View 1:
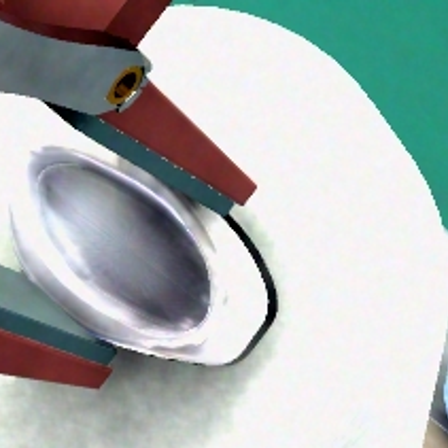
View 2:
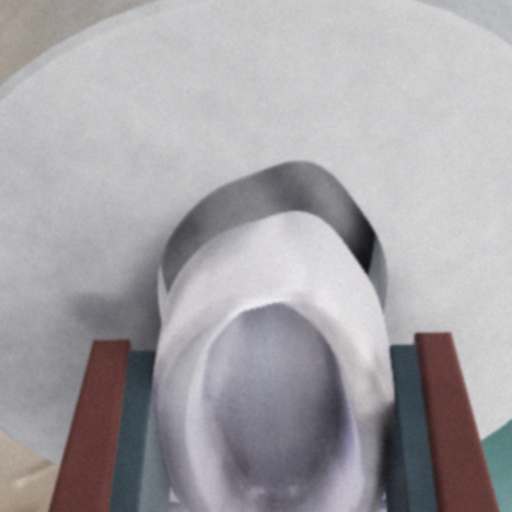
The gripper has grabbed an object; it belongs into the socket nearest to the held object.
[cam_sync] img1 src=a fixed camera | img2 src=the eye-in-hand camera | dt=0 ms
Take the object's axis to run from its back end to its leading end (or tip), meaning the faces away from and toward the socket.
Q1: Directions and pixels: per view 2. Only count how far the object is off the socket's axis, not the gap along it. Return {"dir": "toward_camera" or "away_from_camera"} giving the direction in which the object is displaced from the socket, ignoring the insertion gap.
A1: {"dir": "away_from_camera"}
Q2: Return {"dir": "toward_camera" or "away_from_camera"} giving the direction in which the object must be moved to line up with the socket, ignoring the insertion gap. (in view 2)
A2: {"dir": "toward_camera"}
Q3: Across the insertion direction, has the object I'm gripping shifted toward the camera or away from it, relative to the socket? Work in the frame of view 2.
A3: It has shifted away from the camera.
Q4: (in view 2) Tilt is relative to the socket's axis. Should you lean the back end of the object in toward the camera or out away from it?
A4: away
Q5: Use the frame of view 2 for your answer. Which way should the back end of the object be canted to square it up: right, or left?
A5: It should be canted right.
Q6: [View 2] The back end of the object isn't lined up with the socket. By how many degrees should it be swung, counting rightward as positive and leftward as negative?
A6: +5°
